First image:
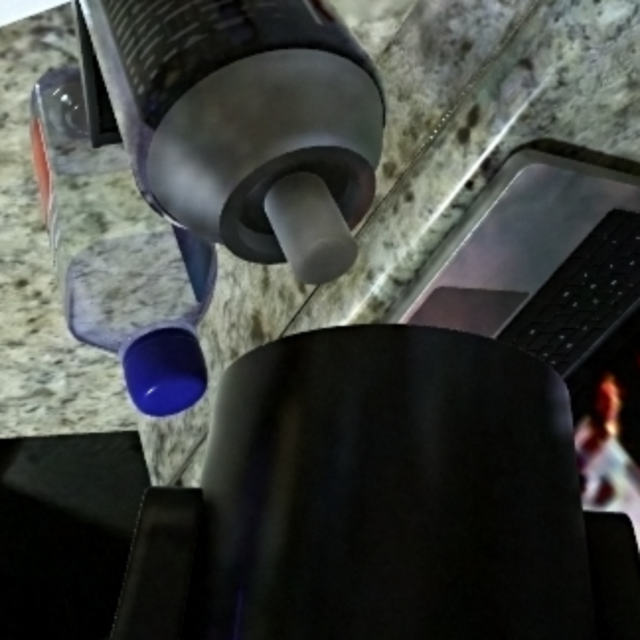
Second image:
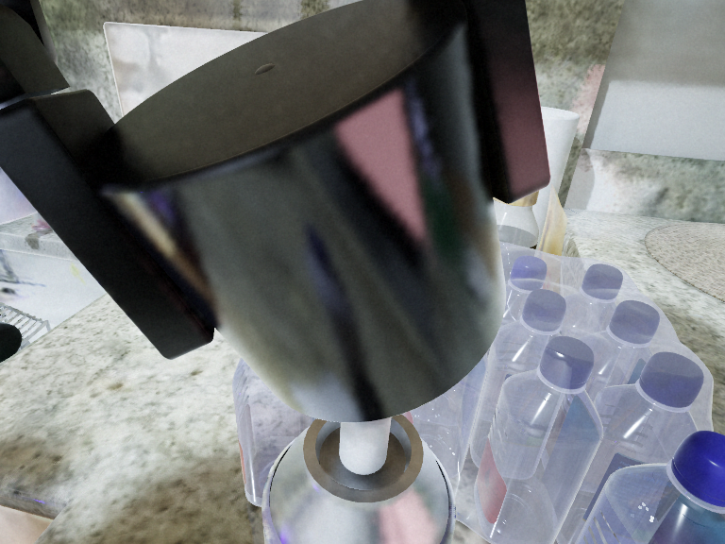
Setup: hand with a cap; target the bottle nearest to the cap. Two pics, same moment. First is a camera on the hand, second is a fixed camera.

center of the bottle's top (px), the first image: [327, 265]
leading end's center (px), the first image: [393, 406]
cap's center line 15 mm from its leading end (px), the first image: [390, 513]
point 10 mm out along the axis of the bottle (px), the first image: [349, 310]
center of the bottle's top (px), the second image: [366, 404]
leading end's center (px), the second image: [372, 301]
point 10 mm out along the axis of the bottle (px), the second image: [369, 371]
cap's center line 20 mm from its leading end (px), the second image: [337, 225]
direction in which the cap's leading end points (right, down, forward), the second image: [0.32, 0.70, 0.64]
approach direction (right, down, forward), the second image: [-0.05, 0.88, 0.47]
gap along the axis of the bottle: 28.3 mm
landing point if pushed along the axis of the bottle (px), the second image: [364, 403]
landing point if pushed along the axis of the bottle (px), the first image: [325, 265]
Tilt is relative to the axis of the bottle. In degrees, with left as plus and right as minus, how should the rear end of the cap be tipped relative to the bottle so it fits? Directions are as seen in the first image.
-26.0°
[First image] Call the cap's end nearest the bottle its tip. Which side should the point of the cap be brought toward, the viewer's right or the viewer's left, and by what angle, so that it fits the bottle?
The viewer's left, 26.0°
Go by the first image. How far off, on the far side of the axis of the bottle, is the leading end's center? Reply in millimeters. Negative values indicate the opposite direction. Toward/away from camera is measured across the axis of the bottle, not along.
-0.4
